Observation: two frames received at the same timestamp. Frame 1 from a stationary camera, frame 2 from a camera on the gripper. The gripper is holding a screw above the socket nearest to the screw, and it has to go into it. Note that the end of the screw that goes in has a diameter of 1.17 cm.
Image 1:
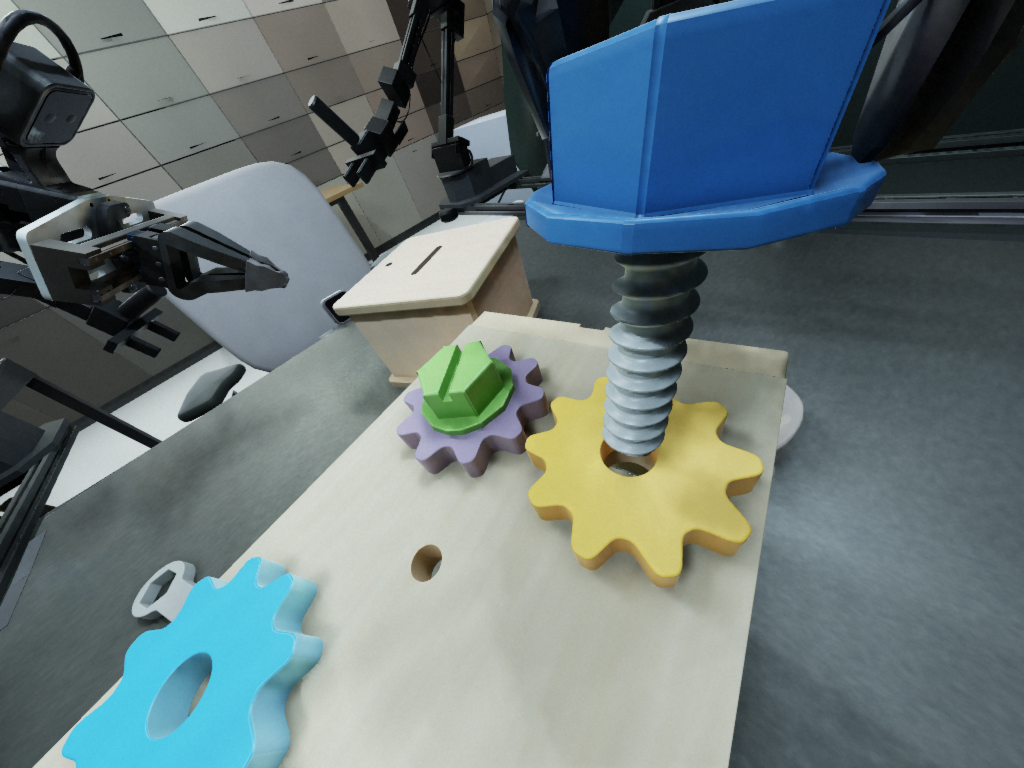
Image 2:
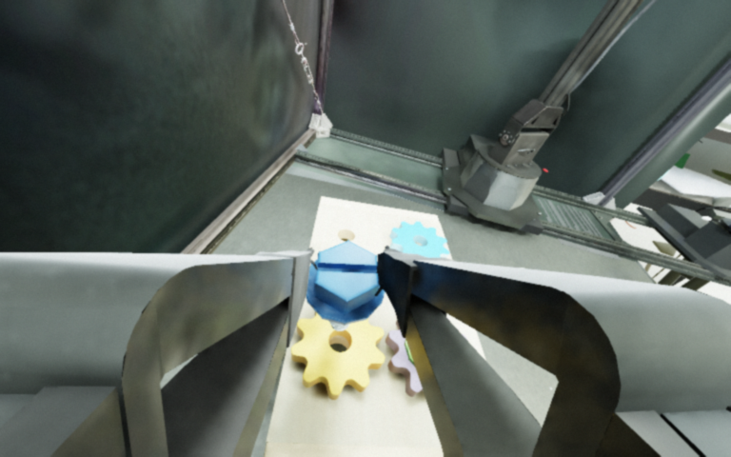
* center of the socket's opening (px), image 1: [627, 451]
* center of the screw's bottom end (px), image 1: [629, 438]
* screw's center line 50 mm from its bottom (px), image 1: [676, 138]
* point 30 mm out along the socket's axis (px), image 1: [624, 365]
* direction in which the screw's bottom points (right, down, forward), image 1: [0.14, 0.76, 0.64]
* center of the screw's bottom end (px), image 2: [340, 321]
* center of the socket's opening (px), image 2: [340, 340]
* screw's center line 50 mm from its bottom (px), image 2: [347, 278]
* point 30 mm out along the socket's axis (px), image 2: [348, 313]
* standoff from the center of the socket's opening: 13.0 mm
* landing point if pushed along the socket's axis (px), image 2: [337, 332]
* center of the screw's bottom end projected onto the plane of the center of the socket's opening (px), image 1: [630, 468]
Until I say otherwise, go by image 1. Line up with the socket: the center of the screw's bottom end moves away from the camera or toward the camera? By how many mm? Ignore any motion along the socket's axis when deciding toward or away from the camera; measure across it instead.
away, 4.6 mm
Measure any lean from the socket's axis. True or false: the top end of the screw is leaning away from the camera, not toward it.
True
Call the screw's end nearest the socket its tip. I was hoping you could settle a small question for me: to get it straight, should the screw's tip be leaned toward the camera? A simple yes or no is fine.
No
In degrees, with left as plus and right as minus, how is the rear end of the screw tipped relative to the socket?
-6°
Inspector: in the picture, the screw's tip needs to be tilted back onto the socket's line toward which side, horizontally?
Right
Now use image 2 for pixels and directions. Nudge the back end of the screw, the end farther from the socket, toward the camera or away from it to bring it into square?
Away from it
